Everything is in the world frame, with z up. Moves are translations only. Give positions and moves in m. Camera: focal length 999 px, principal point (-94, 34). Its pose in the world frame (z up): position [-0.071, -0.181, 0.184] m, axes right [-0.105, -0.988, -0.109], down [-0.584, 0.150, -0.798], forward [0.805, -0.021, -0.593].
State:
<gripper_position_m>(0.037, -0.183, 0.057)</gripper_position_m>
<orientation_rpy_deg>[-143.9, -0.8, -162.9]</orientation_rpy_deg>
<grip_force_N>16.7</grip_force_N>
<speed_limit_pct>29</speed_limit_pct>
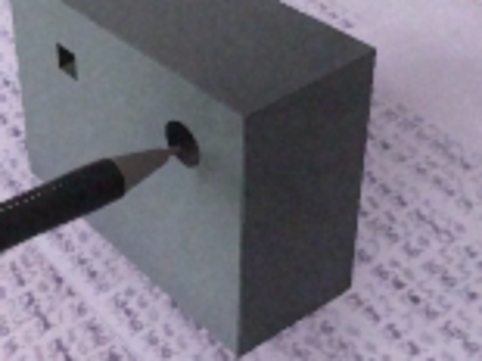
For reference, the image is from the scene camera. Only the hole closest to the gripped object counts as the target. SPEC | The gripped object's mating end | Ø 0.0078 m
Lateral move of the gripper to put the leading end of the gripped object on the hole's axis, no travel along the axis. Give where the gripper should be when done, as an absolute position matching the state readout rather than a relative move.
(0.037, -0.183, 0.057)
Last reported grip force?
16.7 N
